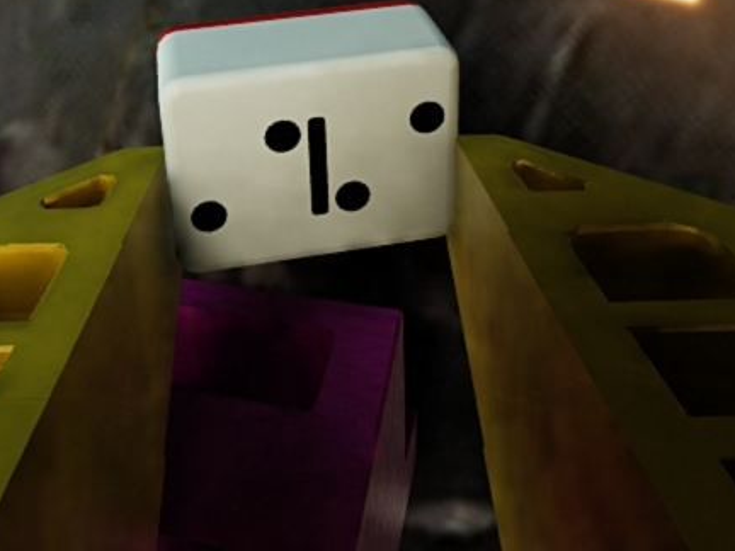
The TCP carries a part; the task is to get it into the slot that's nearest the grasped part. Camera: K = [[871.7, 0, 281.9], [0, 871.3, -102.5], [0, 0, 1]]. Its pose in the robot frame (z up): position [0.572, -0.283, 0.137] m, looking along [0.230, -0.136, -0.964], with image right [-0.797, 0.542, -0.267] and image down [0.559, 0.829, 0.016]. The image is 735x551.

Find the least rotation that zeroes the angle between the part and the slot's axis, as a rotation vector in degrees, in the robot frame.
[4, -3, 1]
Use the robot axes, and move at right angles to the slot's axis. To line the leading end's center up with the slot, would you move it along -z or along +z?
-z
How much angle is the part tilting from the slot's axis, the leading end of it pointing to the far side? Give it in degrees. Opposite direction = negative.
5
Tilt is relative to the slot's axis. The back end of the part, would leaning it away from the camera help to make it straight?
Yes
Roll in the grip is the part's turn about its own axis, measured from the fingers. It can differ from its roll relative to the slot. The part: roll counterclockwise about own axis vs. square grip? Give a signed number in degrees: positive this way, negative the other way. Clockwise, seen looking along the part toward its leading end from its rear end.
9
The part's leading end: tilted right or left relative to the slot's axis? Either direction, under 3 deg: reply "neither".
neither
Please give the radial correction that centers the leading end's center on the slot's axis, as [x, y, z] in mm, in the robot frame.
[12.1, -10.9, -9.4]
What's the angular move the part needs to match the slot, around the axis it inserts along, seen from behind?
24 degrees clockwise
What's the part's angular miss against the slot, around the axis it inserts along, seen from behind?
24 degrees counterclockwise
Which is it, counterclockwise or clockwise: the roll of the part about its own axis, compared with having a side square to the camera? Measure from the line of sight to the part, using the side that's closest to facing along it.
counterclockwise
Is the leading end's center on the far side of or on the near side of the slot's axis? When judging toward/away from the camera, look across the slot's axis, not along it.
near side
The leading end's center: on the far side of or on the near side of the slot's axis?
near side
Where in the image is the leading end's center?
(310, 217)
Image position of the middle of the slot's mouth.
(215, 349)
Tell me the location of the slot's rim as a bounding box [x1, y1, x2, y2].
[86, 298, 338, 411]
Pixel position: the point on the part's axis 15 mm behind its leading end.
(304, 94)
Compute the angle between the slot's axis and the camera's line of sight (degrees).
50
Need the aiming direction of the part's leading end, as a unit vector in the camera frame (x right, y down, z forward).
[0.05, 0.95, 0.30]
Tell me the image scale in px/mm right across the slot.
7.7
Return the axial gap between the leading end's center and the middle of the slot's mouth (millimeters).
27.5
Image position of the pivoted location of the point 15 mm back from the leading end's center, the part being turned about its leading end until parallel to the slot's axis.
(305, 89)
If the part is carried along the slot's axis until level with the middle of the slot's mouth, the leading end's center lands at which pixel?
(319, 430)
